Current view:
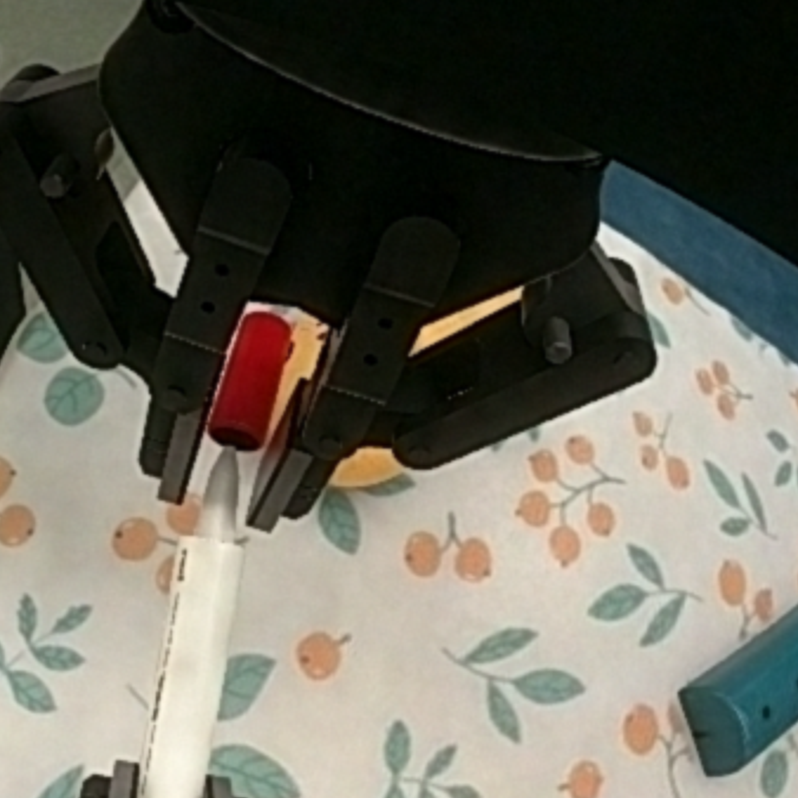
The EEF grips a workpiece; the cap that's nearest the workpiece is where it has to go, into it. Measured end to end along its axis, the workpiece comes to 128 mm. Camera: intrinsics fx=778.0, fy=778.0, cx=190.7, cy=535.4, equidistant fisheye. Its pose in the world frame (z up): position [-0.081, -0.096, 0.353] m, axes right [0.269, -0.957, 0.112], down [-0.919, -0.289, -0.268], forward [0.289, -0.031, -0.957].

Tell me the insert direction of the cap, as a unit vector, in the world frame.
[1.00, 0.00, 0.01]

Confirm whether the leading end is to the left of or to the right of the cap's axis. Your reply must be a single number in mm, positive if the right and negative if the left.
-0.8

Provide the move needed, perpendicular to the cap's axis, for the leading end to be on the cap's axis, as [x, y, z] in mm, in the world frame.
[0.0, -0.8, -0.5]

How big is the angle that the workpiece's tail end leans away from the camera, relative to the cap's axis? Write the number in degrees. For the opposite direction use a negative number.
+10

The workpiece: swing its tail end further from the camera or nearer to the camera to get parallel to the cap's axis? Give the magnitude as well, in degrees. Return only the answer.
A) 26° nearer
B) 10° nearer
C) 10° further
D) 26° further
B

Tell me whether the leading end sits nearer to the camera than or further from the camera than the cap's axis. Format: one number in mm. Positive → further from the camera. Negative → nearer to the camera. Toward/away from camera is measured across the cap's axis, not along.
-0.5

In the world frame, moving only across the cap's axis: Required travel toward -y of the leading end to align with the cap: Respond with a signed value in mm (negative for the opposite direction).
+0.8
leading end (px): [229, 446]
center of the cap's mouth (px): [234, 439]
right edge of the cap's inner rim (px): [259, 447]
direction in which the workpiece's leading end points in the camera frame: [0.17, -0.98, 0.11]
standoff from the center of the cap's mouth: 2.5 mm
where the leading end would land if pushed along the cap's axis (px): [232, 438]
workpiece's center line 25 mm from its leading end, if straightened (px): [204, 533]
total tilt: 12°
